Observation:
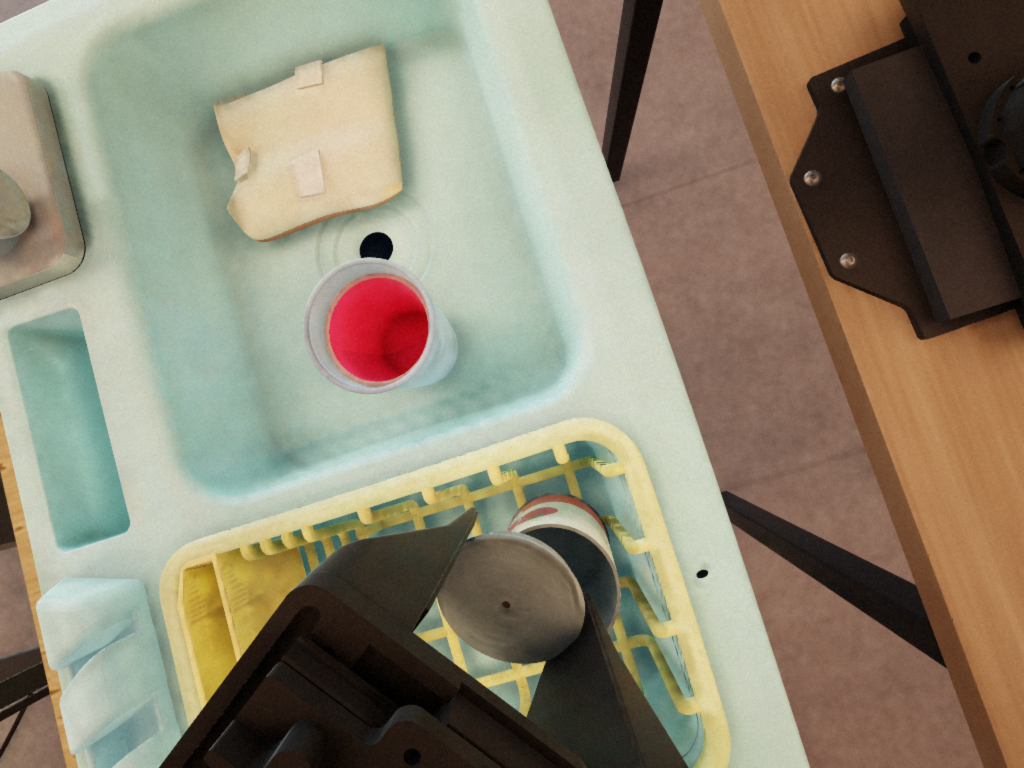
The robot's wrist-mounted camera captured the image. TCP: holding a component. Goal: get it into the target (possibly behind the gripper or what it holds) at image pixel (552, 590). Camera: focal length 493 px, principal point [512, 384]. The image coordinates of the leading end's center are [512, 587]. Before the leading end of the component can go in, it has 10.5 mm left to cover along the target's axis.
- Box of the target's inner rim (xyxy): [491, 527, 616, 655]
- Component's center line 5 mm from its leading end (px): [508, 598]
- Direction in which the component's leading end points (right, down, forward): [0.23, -0.29, 0.93]
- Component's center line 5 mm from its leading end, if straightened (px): [510, 593]
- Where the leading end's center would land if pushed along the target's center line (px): [515, 576]
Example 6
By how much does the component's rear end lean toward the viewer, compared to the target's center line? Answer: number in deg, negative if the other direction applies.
-21
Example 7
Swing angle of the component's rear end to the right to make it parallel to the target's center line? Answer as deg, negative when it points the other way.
4
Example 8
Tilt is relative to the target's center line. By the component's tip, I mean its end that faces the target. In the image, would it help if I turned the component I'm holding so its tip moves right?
No
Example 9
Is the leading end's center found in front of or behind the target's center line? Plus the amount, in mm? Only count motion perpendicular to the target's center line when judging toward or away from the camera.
In front, 2.2 mm
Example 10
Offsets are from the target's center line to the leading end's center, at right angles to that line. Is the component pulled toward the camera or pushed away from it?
pulled
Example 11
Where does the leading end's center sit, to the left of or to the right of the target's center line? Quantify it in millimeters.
Left, 12.9 mm
